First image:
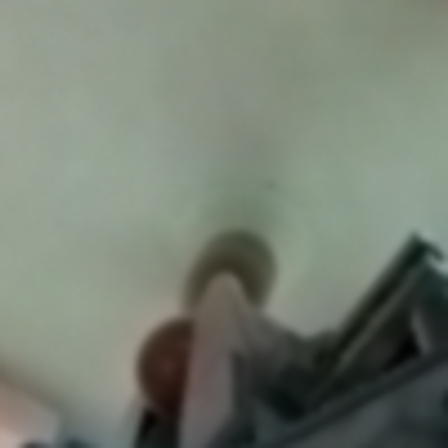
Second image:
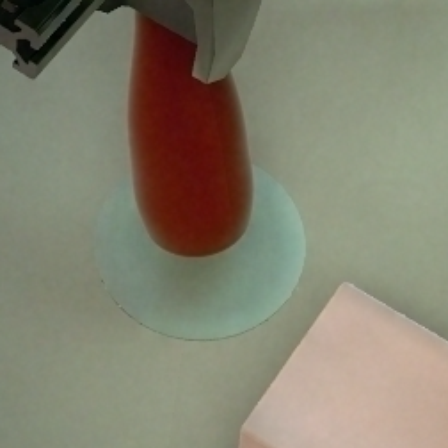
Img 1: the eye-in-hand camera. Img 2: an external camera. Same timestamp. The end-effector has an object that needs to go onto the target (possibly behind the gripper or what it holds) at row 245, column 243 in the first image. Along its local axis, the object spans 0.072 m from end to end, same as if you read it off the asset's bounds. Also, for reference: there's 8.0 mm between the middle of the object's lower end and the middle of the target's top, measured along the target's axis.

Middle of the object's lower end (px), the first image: (239, 263)
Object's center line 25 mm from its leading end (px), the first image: (221, 298)
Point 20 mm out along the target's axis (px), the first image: (240, 293)
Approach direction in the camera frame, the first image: [0.11, -0.43, 0.90]
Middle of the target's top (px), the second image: (200, 243)
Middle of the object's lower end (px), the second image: (197, 219)
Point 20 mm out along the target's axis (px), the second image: (203, 184)
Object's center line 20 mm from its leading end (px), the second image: (186, 131)
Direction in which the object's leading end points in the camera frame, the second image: [0.02, 0.65, 0.76]
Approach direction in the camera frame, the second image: [-0.09, 0.44, 0.90]
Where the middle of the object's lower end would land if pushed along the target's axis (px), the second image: (196, 242)
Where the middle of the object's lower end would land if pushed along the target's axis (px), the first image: (240, 245)
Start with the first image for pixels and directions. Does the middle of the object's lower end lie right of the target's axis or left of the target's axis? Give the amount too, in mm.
0.6 mm left
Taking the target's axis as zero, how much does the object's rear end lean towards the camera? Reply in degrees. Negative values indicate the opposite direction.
14.6
